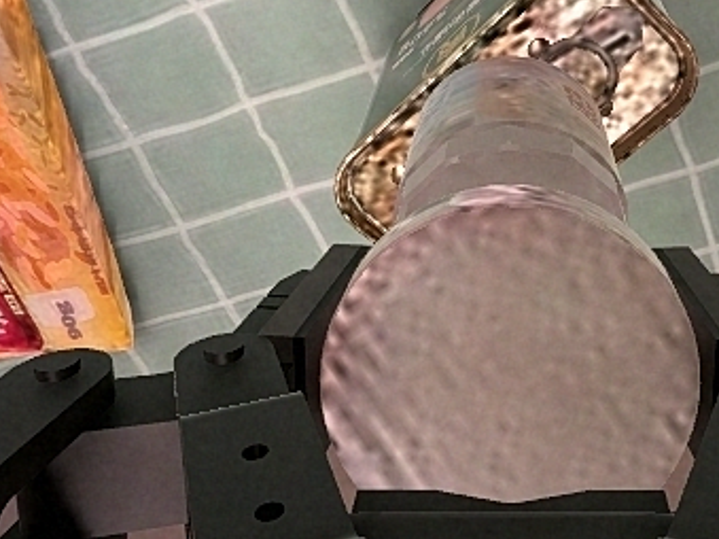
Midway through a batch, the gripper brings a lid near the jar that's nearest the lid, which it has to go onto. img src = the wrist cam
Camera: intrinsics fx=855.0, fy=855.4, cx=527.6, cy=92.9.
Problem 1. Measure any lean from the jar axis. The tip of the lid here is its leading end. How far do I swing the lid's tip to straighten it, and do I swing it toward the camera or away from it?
16.0°, toward the camera
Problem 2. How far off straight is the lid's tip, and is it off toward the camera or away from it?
16.0°, away from the camera
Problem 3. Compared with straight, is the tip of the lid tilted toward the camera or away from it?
The tip is tilted 16.0° away from the camera.
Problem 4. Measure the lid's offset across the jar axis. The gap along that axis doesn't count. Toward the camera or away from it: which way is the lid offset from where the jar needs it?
Toward
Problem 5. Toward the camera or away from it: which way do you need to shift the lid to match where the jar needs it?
Away
